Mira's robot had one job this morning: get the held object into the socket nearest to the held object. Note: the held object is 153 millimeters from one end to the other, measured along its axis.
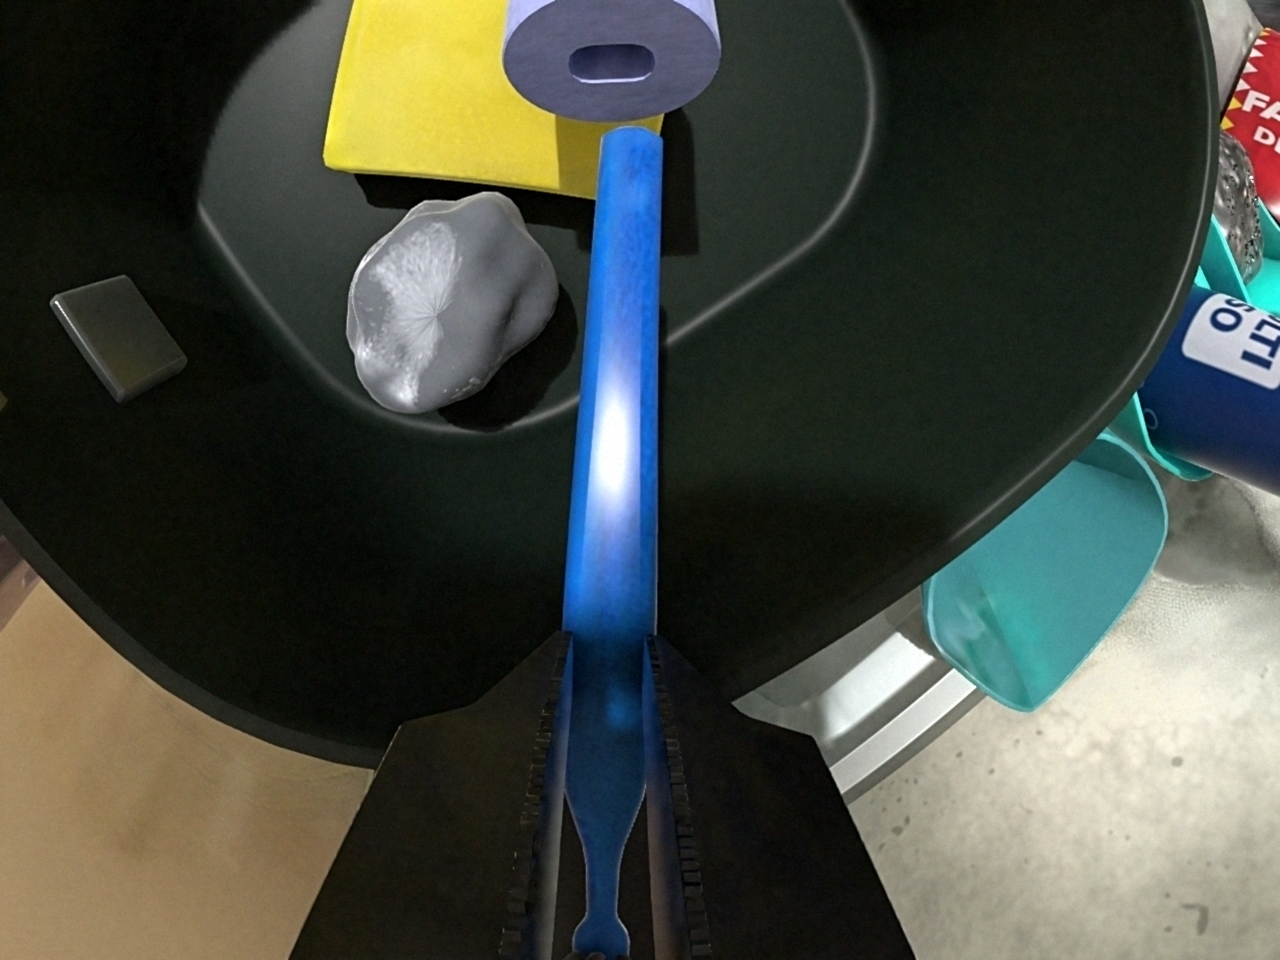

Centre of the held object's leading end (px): (632, 132)
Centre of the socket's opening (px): (611, 63)
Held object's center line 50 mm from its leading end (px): (617, 474)
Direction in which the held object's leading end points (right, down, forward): [0.04, -1.00, -0.04]
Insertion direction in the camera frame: [-0.04, -1.00, 0.04]
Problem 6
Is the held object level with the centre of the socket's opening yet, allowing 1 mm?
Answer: No
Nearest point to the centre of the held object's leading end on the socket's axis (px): (613, 130)
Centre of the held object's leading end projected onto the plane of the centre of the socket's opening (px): (629, 65)
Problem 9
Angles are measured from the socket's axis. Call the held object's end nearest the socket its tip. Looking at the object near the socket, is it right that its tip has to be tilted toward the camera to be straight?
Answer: No
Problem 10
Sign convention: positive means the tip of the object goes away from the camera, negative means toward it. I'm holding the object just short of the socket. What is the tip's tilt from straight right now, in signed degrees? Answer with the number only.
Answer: -4
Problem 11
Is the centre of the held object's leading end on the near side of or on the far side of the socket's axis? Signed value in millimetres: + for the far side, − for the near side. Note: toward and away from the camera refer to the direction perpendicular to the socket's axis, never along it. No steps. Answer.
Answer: +0.5
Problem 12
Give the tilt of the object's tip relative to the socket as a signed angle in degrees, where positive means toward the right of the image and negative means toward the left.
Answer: +4°
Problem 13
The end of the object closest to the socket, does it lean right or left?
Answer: It leans right.
